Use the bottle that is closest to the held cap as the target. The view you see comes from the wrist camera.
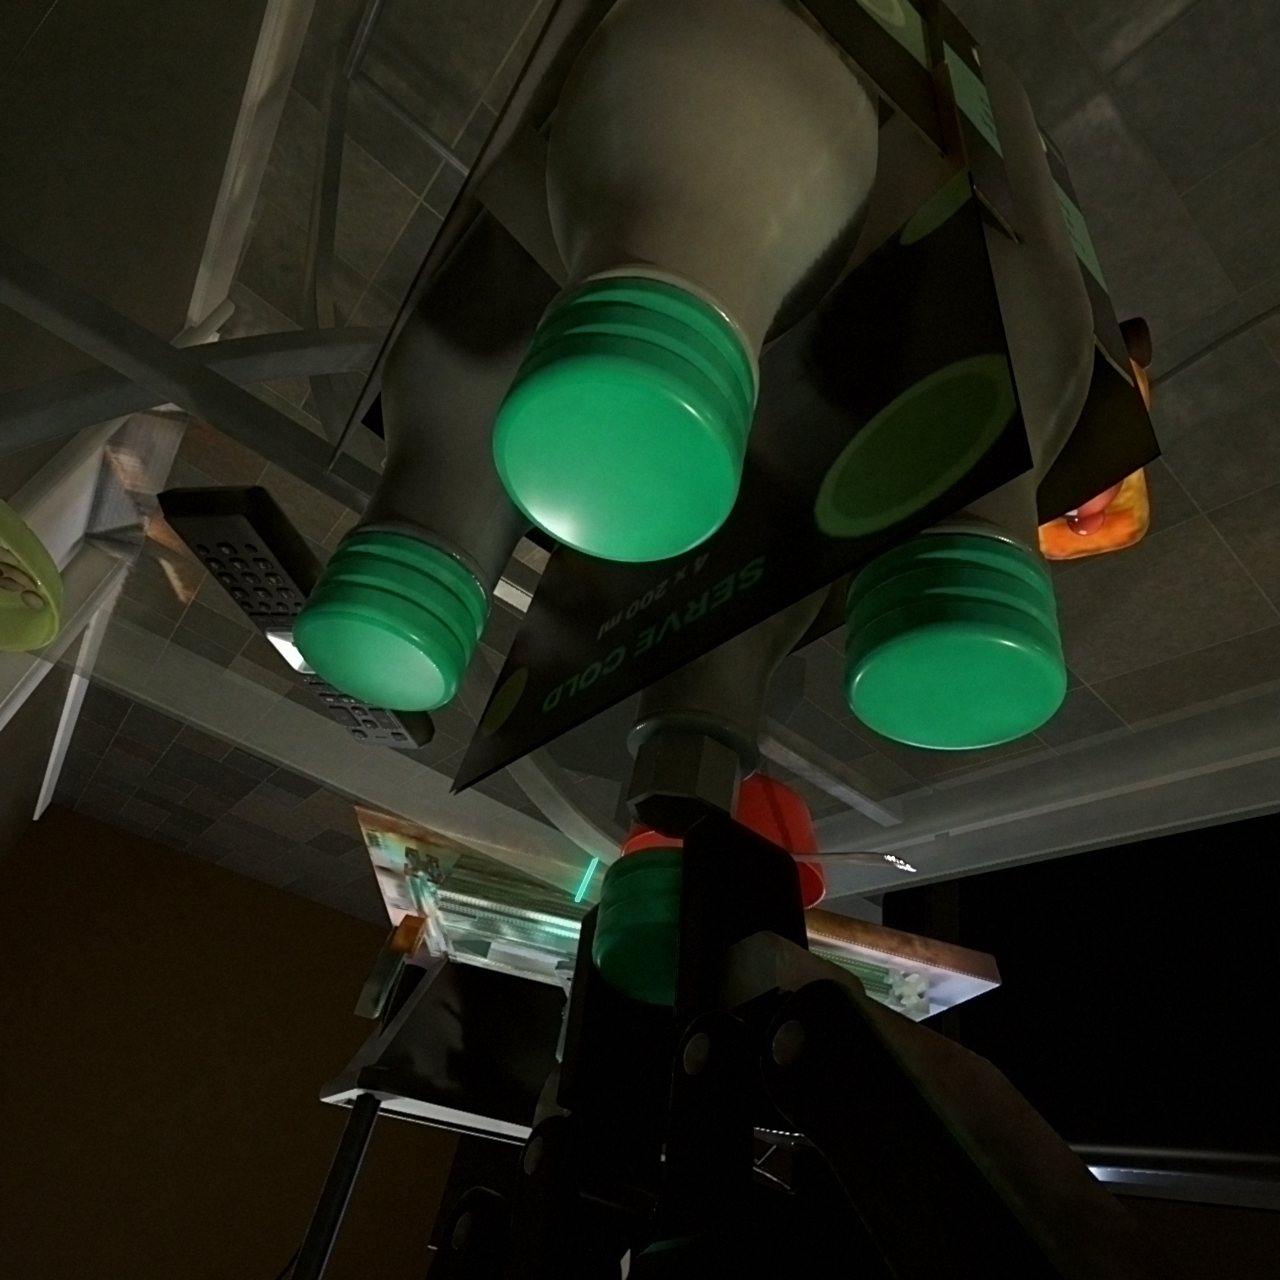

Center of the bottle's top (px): [679, 817]
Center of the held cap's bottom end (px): [671, 890]
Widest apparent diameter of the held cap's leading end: 139 px
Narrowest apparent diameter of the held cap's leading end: 87 px
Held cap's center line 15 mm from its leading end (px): [666, 965]
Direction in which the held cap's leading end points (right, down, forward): [0.09, -0.58, 0.81]
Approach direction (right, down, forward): [0.19, -0.77, 0.60]
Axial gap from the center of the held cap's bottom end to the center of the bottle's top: 10.0 mm
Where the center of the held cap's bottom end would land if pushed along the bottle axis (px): [680, 839]

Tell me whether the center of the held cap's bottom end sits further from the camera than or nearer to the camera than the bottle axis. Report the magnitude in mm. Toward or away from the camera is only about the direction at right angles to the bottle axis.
Further, 9.4 mm

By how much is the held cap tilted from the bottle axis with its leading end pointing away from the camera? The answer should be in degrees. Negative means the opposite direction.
17

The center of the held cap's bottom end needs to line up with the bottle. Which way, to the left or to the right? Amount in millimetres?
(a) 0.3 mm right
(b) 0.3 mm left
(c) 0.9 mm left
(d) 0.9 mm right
c

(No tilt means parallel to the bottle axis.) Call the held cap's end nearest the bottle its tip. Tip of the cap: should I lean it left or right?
Right.

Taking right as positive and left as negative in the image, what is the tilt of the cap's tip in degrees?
-5°
